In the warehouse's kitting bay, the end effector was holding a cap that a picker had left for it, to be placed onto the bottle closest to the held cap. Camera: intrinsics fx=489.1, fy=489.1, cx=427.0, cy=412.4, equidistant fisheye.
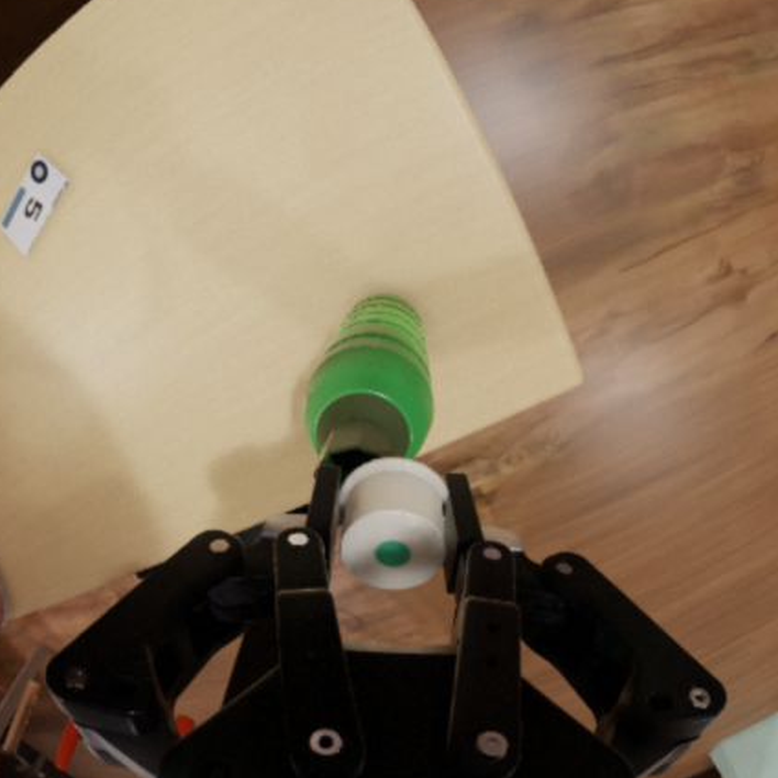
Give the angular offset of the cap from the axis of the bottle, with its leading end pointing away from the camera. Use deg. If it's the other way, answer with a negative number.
-2
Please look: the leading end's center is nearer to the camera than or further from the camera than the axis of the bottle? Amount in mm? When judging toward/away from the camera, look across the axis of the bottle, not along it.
nearer, 4.5 mm
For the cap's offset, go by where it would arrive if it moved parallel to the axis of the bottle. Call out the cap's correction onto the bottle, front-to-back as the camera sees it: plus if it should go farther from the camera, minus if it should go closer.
+4.5 mm
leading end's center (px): [394, 504]
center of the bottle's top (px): [354, 480]
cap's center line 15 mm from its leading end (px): [393, 535]
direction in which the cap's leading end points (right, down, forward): [-0.03, -0.43, 0.90]
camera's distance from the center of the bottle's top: 17.4 cm
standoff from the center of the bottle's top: 18.1 mm
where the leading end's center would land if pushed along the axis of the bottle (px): [396, 475]
